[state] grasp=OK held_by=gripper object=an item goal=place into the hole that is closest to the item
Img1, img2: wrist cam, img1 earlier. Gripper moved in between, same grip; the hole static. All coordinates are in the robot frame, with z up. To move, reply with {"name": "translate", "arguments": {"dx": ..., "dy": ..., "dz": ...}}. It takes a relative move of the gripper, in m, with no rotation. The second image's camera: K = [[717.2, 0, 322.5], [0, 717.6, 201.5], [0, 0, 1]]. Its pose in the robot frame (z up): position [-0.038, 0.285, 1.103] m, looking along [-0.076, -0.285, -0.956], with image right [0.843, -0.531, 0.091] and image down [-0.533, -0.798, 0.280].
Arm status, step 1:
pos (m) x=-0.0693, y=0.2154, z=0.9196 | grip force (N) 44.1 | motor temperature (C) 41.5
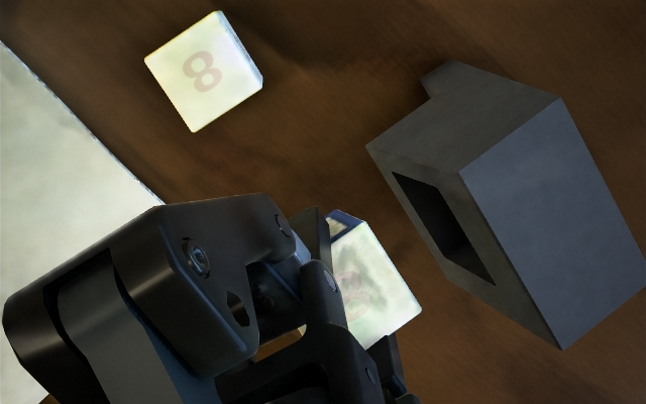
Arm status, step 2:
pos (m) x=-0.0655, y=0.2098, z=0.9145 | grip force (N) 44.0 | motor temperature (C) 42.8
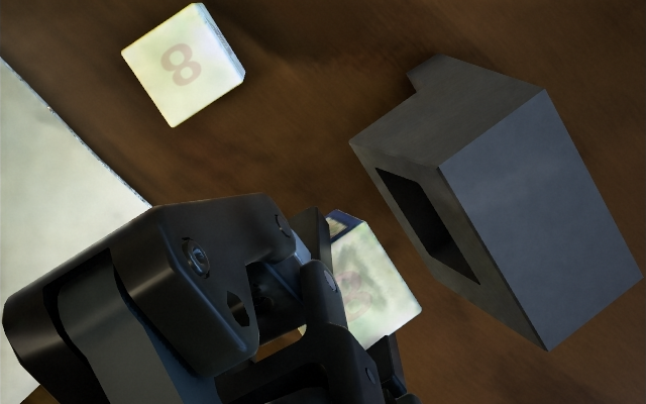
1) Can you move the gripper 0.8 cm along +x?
{"name": "translate", "arguments": {"dx": 0.0080, "dy": 0.0000, "dz": 0.0000}}
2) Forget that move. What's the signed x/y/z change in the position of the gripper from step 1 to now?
x=0.0038, y=-0.0056, z=-0.0051
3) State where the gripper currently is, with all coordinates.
x=-0.0655, y=0.2098, z=0.9145
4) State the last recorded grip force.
44.0 N
